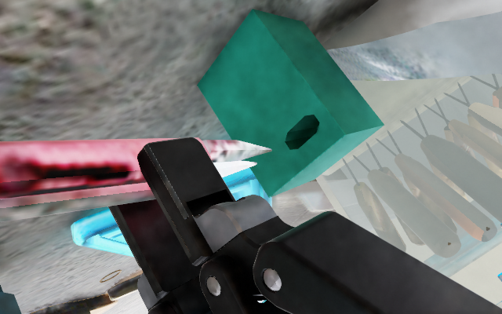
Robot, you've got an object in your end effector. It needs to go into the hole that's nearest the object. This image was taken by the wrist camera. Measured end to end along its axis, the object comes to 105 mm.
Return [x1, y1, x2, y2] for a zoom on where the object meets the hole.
[160, 80, 330, 250]
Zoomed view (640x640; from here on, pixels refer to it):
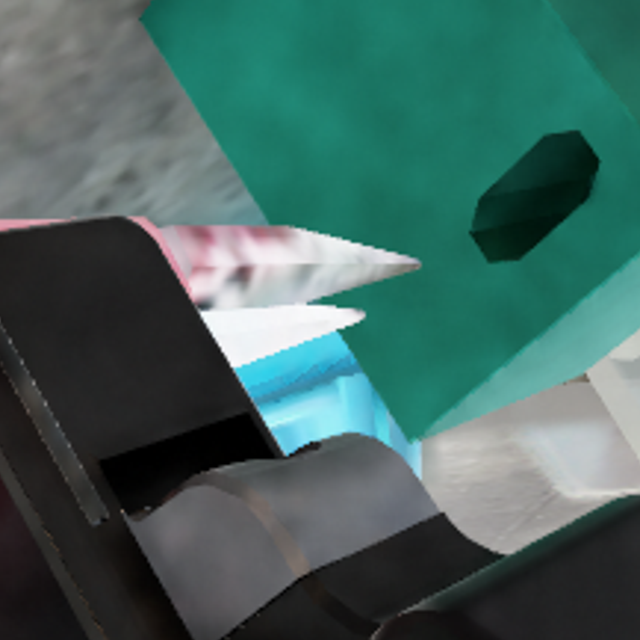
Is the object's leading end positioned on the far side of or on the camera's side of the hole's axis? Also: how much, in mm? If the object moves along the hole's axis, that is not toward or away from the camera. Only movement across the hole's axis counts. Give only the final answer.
far side, 6 mm
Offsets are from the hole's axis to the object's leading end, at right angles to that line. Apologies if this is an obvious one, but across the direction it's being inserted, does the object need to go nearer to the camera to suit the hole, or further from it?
nearer
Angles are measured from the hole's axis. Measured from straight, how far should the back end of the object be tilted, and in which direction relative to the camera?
2°, toward the camera
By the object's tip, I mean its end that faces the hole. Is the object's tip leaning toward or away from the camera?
It's leaning toward the camera.
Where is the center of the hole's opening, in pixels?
(532, 198)
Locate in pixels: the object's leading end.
(389, 289)
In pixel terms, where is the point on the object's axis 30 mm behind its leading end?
(202, 304)
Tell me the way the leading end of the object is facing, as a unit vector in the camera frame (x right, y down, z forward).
[0.67, -0.05, 0.74]
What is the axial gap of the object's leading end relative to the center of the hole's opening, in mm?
26 mm
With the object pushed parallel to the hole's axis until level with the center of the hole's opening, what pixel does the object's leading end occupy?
(506, 259)
